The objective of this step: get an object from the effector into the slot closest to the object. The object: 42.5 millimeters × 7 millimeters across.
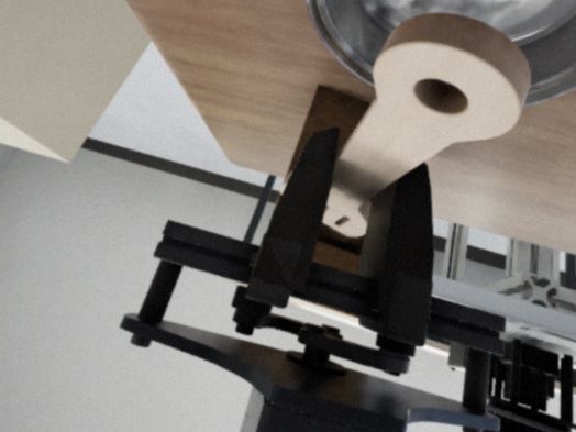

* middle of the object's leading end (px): [318, 212]
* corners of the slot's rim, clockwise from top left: [291, 214], [372, 242], [369, 258], [286, 230]
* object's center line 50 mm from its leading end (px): [338, 191]
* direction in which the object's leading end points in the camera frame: [-0.17, 0.37, 0.91]
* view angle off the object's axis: 13 deg
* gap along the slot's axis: 5.0 mm
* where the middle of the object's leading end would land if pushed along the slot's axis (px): [316, 214]
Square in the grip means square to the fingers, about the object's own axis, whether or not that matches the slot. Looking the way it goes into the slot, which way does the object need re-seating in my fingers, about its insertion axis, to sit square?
Counterclockwise
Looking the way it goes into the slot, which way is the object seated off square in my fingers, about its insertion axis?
Clockwise
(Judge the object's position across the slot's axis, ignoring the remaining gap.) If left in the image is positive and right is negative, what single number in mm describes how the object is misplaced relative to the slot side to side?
+7.1 mm
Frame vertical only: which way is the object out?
Toward the top
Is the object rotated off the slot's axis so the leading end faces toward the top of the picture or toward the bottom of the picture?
up
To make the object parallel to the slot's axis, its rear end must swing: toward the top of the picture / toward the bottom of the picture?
up
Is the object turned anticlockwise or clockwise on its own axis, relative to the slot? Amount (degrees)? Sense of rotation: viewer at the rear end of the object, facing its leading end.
clockwise, 11 deg
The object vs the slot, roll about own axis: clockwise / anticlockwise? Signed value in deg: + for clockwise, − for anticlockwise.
+11
